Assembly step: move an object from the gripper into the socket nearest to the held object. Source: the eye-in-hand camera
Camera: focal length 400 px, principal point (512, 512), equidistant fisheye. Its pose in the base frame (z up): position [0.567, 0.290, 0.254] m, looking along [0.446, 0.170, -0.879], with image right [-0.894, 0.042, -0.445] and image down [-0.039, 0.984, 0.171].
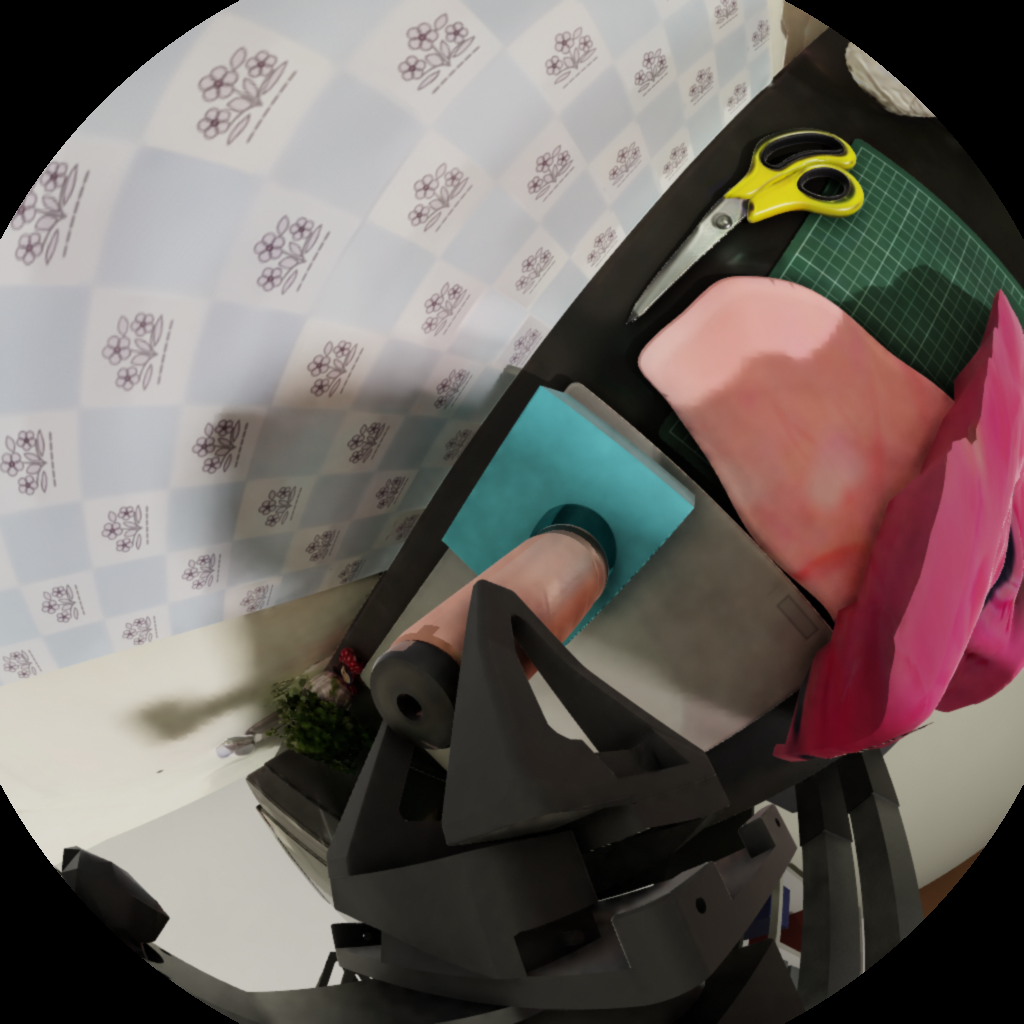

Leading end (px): (564, 568)
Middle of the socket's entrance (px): (571, 550)
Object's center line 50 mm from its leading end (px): (525, 604)
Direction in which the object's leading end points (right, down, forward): [0.43, -0.17, 0.88]
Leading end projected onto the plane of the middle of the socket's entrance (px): (568, 564)
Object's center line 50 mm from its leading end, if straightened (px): (523, 604)

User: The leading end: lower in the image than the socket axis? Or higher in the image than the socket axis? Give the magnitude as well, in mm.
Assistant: Lower, 8.0 mm

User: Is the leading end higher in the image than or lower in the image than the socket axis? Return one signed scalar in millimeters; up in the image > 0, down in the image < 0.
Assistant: -8.0

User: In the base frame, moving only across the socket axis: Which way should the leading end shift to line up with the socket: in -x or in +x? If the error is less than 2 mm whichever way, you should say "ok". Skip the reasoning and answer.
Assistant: ok

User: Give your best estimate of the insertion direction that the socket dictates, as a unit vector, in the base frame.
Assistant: [0.00, 0.00, -1.00]

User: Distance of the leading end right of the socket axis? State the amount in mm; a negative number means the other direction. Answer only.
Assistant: -0.8

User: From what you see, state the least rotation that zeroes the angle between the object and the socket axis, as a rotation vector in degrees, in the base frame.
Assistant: [0, 1, 0]

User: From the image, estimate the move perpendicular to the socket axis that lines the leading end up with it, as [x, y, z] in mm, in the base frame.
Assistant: [-1.2, -7.9, 0.0]

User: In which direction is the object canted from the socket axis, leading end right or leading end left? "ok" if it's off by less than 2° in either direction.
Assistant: ok
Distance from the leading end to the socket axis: 8.0 mm
